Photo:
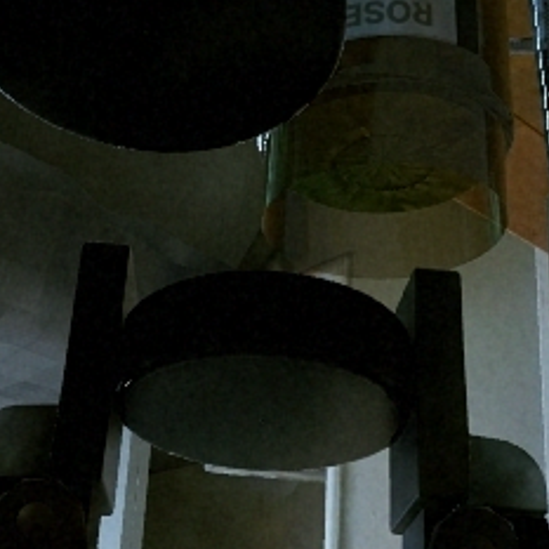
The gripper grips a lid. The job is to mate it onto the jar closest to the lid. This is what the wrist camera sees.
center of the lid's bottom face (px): (265, 347)
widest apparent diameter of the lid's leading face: 289 px
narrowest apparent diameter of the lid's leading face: 138 px
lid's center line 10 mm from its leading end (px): (262, 405)
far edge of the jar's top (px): (375, 213)
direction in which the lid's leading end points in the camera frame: [0.04, -0.89, 0.46]
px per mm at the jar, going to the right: 5.9
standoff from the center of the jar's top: 35 mm
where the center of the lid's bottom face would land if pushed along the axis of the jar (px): (275, 155)
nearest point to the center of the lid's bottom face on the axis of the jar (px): (381, 353)

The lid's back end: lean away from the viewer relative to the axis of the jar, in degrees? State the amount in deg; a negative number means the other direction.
-8

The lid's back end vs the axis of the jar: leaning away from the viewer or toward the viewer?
toward

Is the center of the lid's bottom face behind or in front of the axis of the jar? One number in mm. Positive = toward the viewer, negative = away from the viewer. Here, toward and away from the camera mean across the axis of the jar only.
1

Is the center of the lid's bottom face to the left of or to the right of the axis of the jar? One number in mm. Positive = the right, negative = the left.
-18

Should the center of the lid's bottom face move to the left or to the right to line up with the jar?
right
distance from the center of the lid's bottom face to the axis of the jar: 18 mm
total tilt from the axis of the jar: 8°
